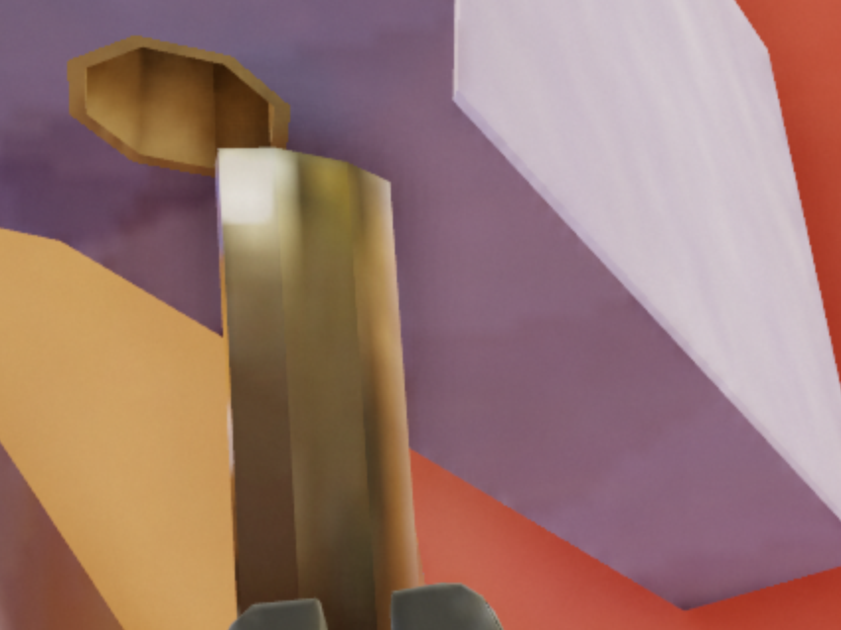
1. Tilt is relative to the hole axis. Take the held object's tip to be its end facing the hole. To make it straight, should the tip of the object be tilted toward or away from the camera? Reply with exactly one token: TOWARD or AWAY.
AWAY

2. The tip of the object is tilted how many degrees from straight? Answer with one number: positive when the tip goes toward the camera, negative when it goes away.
+18°

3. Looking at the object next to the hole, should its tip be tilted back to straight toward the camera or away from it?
Its tip should be tilted back away from the camera.

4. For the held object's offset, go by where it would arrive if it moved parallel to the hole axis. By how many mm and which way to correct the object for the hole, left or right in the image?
5.2 mm left

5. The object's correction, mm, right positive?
-5.2 mm
